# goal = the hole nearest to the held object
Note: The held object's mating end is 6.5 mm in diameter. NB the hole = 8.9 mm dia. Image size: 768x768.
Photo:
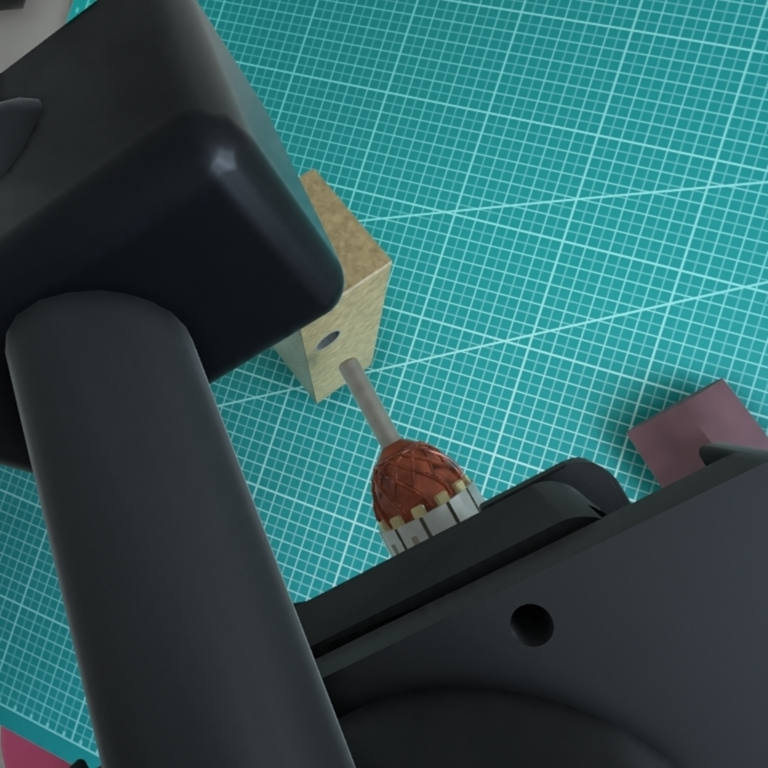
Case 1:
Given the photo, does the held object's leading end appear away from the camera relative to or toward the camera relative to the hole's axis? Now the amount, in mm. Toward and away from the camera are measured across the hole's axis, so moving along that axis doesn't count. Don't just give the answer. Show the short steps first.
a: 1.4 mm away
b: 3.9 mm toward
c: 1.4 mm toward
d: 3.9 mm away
Leading end at (346, 361), hole at (328, 340)
Gap along the axis ≈ 10.0 mm
Pushed straight in, it lands at (327, 336)
Its miss has a component of 3.7 px toward the camera
Scale that way ≈ 0.96 px/mm
Offset = 3.7 / 0.96 = 3.9 mm
=> b

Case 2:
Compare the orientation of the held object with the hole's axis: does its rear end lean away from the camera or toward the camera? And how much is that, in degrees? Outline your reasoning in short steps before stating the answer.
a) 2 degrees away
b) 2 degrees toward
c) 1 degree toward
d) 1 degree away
If it were straight, the held object would be seen about 76° from end-on
It's seen about 78° from end-on
Its rear end leans 78 - 76 = 2° away from the camera, so its leading end points toward the camera
=> a

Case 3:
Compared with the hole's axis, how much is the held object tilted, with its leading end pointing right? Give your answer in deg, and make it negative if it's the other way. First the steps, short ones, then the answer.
Leading end at (346, 361)
50 mm back along its center line: (427, 508)
If it were straight, that would be at (450, 493)
The difference has a component of 27.8 px left
At about 3.44 px/mm, that's 27.8 / 3.44 = 8.1 mm
Its rear end leans asin(8.1 / 50) = 9° that way, so its leading end points right
=> 9

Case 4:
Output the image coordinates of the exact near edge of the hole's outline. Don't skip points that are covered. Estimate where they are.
(325, 336)

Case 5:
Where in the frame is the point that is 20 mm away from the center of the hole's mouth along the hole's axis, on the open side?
(366, 389)

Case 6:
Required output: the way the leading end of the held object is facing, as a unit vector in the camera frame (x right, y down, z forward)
[-0.48, -0.87, 0.13]

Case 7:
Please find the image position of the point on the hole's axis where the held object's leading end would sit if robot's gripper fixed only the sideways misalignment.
(347, 364)
